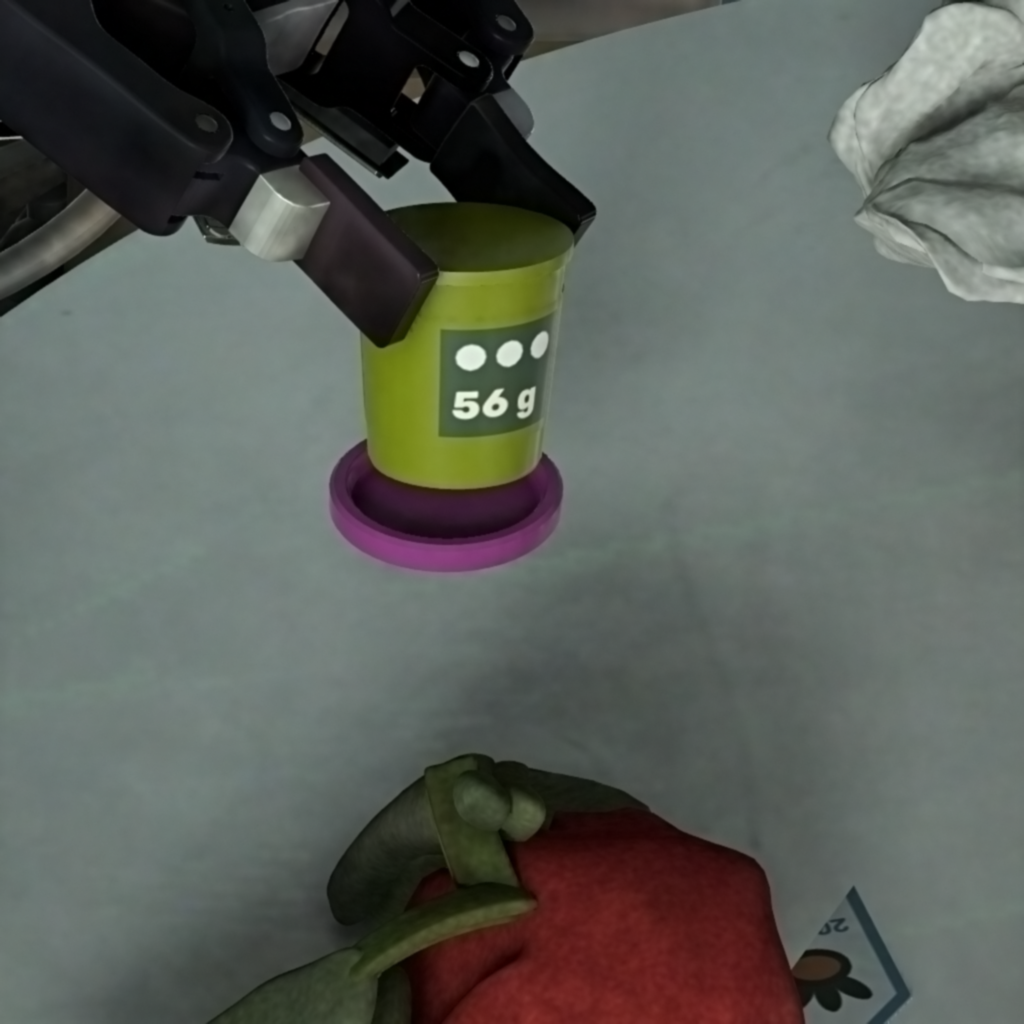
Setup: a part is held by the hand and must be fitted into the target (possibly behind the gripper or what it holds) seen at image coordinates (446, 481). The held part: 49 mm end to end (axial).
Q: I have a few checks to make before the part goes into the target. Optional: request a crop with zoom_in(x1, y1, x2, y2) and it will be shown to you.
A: zoom_in(300, 100, 790, 590)
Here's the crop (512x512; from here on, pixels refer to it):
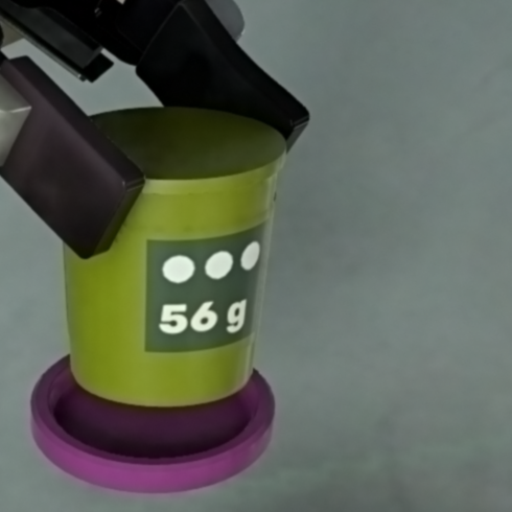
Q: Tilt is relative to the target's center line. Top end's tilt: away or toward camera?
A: away
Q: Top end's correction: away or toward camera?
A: toward
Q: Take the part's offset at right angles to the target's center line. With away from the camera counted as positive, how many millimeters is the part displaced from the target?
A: -1 mm
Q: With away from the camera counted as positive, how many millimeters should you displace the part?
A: 1 mm
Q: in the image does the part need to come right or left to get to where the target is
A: left
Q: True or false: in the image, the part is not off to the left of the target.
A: True
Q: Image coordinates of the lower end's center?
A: [161, 374]
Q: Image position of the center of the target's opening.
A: [152, 398]
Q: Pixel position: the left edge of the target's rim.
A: [49, 397]
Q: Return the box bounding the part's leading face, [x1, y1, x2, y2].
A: [70, 341, 252, 407]
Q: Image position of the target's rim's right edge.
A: [256, 399]
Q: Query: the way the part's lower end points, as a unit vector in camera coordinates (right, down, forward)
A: [-0.02, 0.93, 0.38]
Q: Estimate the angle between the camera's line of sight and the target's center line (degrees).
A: 56°
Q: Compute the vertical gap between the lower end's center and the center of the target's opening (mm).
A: 7 mm
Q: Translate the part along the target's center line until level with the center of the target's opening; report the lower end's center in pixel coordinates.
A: [161, 402]
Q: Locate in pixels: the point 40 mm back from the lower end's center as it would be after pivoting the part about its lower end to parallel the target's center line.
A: [163, 206]
